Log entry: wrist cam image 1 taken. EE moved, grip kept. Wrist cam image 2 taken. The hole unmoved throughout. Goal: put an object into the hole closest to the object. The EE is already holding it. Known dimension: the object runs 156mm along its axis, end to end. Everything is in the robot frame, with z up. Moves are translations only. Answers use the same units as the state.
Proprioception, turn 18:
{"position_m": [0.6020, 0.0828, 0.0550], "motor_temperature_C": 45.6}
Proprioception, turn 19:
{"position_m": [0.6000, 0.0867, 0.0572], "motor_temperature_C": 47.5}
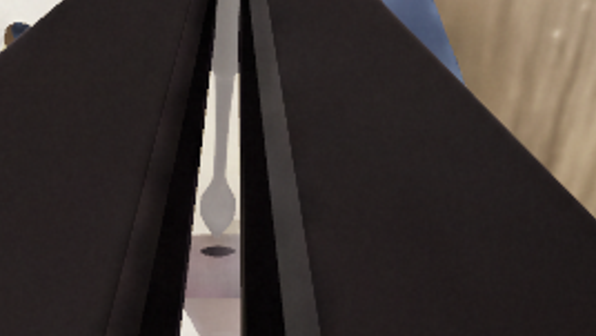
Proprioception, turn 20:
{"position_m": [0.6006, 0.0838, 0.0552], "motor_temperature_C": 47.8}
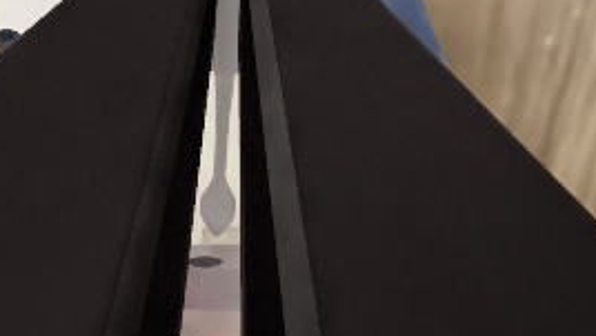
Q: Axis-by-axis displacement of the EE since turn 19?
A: [0.0006, -0.0029, -0.0020]

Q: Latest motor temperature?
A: 47.8 C

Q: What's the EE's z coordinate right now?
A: 0.0552
